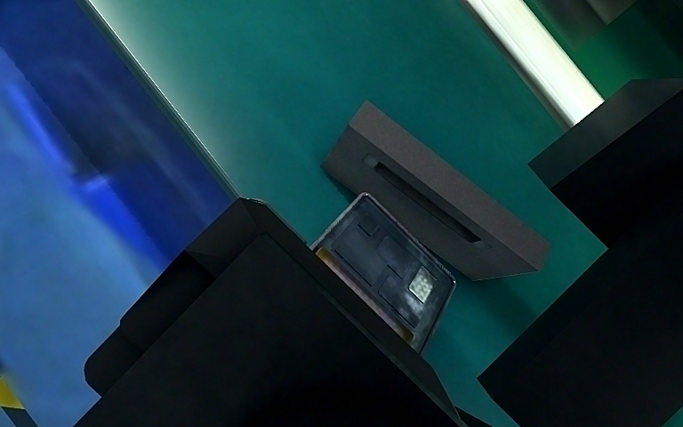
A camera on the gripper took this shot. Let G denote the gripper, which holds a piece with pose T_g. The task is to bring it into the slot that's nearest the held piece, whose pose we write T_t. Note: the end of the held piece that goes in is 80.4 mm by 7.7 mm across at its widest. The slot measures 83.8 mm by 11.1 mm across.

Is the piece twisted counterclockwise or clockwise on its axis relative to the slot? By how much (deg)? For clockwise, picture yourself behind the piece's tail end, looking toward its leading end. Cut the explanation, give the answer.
0°
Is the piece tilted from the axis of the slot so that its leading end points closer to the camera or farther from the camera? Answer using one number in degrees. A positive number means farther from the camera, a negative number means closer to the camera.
19
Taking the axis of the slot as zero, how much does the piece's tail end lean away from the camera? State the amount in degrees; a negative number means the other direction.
-19
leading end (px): [409, 237]
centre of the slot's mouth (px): [426, 204]
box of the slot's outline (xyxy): [371, 161, 482, 243]
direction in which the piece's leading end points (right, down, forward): [0.53, -0.55, 0.64]
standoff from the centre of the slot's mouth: 27 mm
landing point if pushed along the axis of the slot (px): [427, 204]
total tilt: 19°
